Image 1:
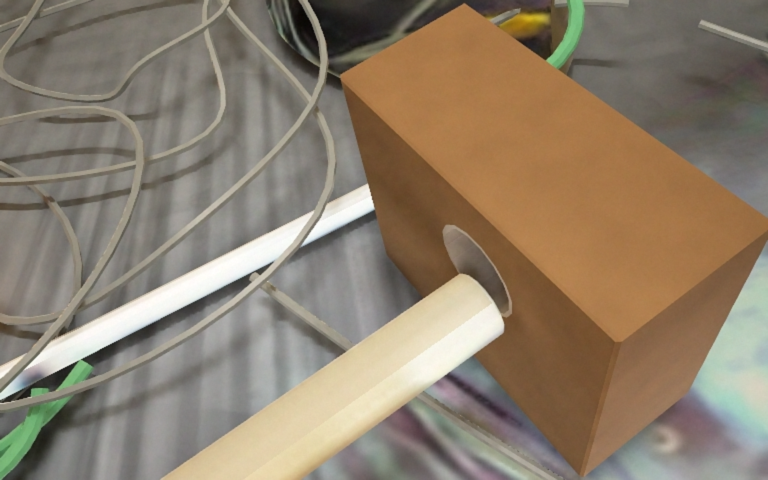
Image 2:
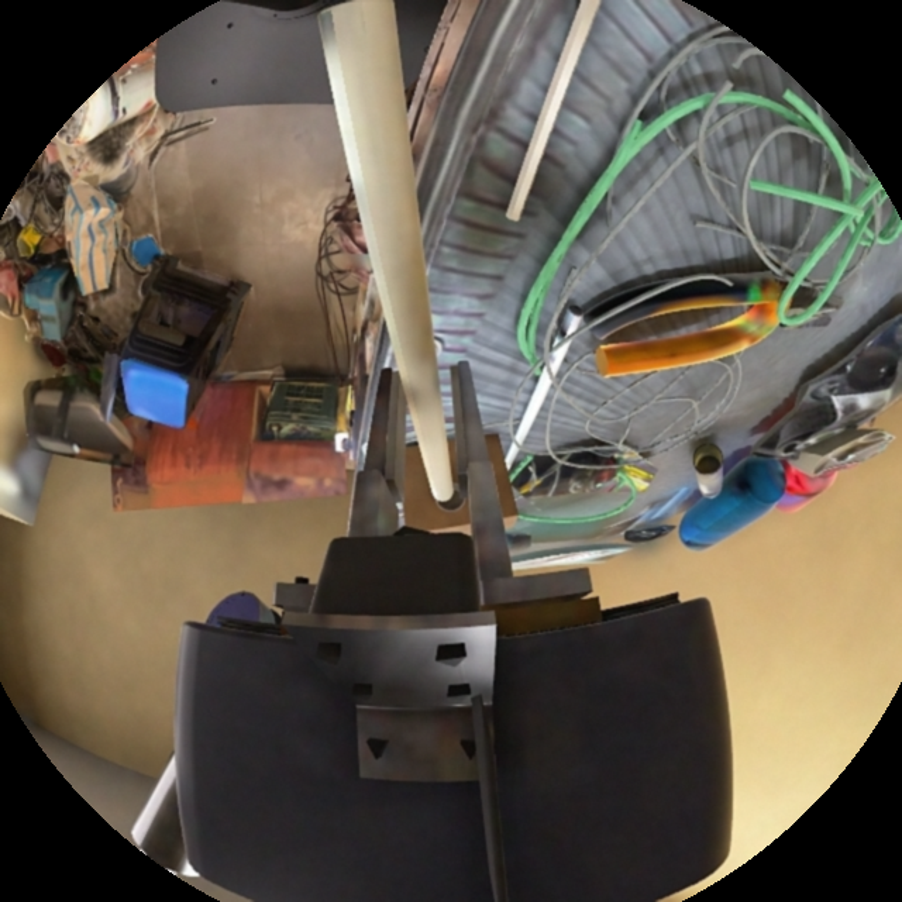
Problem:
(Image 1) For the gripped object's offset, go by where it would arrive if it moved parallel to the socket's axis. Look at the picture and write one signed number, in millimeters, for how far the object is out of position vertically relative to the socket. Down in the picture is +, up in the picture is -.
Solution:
+6.0 mm
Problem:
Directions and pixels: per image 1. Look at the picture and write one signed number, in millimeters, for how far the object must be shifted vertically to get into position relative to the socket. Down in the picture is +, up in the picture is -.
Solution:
-6.0 mm
